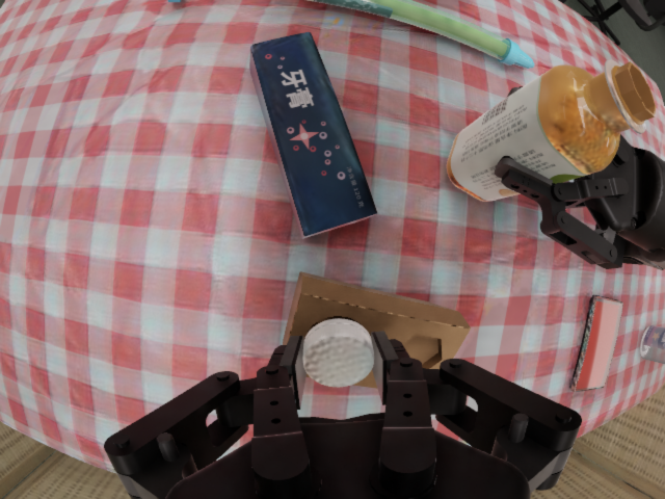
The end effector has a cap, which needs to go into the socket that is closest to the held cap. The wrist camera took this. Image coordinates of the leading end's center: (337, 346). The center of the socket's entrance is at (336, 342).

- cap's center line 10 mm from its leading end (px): (338, 359)
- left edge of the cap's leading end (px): (303, 348)
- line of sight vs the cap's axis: 38.0°
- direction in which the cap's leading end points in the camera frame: [-0.02, -0.34, 0.94]
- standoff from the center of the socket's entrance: 20.9 mm
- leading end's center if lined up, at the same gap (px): (338, 366)
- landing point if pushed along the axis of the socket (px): (335, 323)

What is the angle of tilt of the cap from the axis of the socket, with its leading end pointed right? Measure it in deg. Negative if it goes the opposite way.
1.1

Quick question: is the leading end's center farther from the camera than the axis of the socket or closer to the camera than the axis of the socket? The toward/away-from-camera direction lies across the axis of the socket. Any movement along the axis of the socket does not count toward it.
closer

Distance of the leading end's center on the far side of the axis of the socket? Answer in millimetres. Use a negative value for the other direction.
-14.0
